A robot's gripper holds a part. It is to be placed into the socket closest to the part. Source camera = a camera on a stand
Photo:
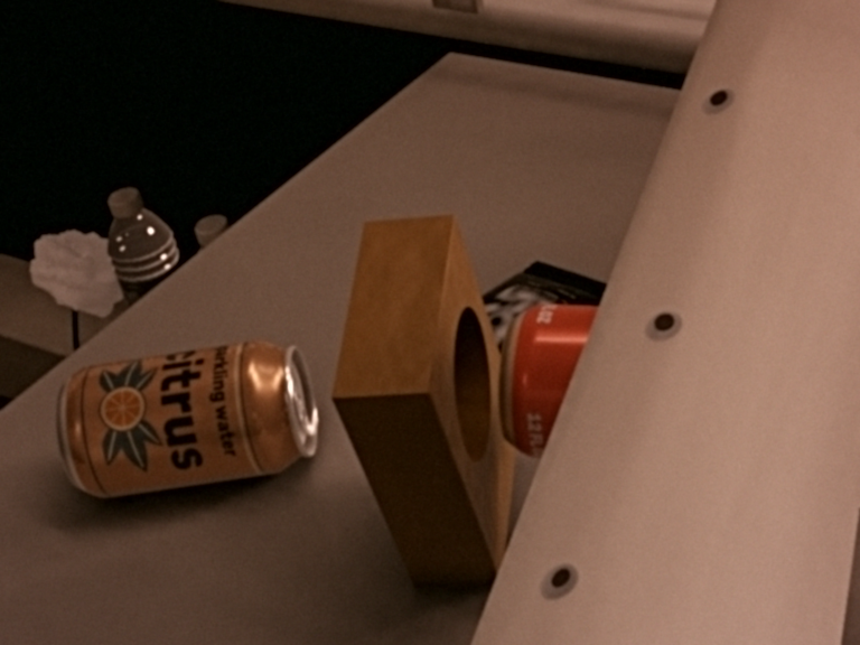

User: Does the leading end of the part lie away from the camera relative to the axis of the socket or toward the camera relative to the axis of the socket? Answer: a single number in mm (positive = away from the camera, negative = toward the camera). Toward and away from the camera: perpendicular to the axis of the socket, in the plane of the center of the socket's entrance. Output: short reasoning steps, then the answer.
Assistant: Leading end at (510, 379), socket at (473, 384)
Gap along the axis ≈ 16.3 mm
Pushed straight in, it lands at (473, 381)
Its miss has a component of 0.1 px away from the camera
Scale that way ≈ 0.55 px/mm
Offset = 0.1 / 0.55 = 0.2 mm
Answer: 0.2
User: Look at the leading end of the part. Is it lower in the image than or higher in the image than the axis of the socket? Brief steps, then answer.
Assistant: Leading end at (510, 379), socket at (473, 384)
Gap along the axis ≈ 16.3 mm
Pushed straight in, it lands at (473, 381)
Its miss has a component of 2.9 px up in the image
Scale that way ≈ 2.36 px/mm
Offset = 2.9 / 2.36 = 1.2 mm
Answer: Higher
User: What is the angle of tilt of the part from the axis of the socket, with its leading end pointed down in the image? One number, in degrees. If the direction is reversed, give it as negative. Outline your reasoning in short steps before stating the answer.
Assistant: Leading end at (510, 379)
20 mm back along its center line: (557, 382)
If it were straight, that would be at (556, 376)
The difference has a component of 5.3 px down in the image
At about 2.38 px/mm, that's 5.3 / 2.38 = 2.2 mm
Its back end leans asin(2.2 / 20) = 6° that way, so its leading end points up in the image
Answer: -6
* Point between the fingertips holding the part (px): (668, 415)
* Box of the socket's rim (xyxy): [453, 306, 491, 462]
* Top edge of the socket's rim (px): (468, 306)
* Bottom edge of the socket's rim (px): (477, 463)
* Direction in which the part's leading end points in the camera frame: [-0.97, -0.05, 0.24]
